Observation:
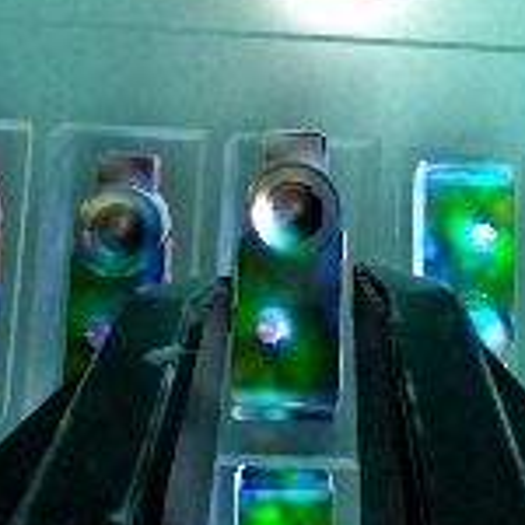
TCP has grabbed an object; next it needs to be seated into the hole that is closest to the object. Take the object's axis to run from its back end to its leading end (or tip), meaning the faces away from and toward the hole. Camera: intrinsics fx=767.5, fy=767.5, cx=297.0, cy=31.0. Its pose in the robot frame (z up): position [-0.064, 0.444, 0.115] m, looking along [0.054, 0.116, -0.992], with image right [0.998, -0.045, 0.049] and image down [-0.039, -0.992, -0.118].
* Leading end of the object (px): (290, 263)
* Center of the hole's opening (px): (296, 287)
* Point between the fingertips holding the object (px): (289, 283)
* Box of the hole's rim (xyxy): [205, 130, 382, 451]
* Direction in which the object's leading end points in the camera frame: [0.00, 0.23, 0.97]
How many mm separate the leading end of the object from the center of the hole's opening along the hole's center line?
Unclear when looking along the axis: about 0 to 11 mm. A side view would help.
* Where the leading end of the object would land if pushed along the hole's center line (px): (289, 257)
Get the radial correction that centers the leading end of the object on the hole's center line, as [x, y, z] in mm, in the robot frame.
[0.8, -4.1, 0.0]
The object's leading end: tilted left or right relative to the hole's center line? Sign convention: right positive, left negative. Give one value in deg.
3
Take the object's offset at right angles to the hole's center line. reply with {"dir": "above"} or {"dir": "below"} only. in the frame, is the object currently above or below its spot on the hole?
{"dir": "above"}
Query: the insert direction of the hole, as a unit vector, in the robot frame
[0.00, 0.00, -1.00]
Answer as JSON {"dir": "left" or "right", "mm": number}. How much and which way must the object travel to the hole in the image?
{"dir": "right", "mm": 1}
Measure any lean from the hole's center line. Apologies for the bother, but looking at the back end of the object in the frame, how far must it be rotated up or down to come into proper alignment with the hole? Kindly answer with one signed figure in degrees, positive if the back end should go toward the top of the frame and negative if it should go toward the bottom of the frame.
-6°
